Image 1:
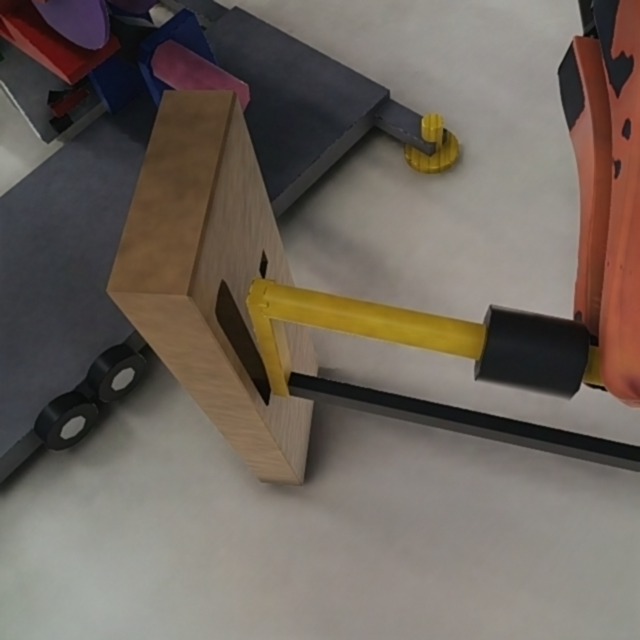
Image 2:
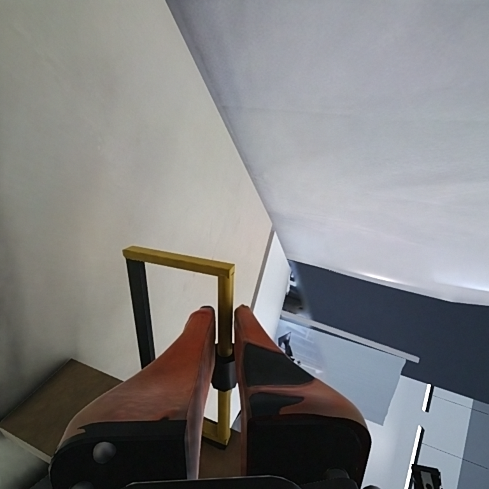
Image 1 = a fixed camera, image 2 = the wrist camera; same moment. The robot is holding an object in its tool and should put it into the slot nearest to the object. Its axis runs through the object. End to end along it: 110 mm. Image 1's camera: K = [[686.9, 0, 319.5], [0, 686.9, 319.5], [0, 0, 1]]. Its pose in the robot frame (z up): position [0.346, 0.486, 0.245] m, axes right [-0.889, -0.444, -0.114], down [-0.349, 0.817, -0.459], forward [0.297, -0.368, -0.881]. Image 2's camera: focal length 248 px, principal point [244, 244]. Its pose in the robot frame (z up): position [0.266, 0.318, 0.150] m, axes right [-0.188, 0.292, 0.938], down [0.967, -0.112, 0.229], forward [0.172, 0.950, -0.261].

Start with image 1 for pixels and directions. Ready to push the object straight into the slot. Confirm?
No. Swing the object's back end 8.2° up in the image, pivoting on its leading end. Shift the object 2 mm down in the image and 1 mm away from the camera. Then push it straight in.
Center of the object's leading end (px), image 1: [264, 345]
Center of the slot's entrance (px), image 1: [248, 352]
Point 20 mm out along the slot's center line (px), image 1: [332, 357]
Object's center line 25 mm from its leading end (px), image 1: [370, 367]
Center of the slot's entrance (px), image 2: [185, 423]
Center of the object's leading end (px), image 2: [186, 423]
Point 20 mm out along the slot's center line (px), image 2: [183, 405]
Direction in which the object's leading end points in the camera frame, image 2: [-0.04, 0.93, 0.35]
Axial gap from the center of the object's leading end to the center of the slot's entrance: 4 mm
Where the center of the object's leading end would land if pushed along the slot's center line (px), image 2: [186, 426]
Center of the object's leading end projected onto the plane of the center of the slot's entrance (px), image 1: [247, 344]
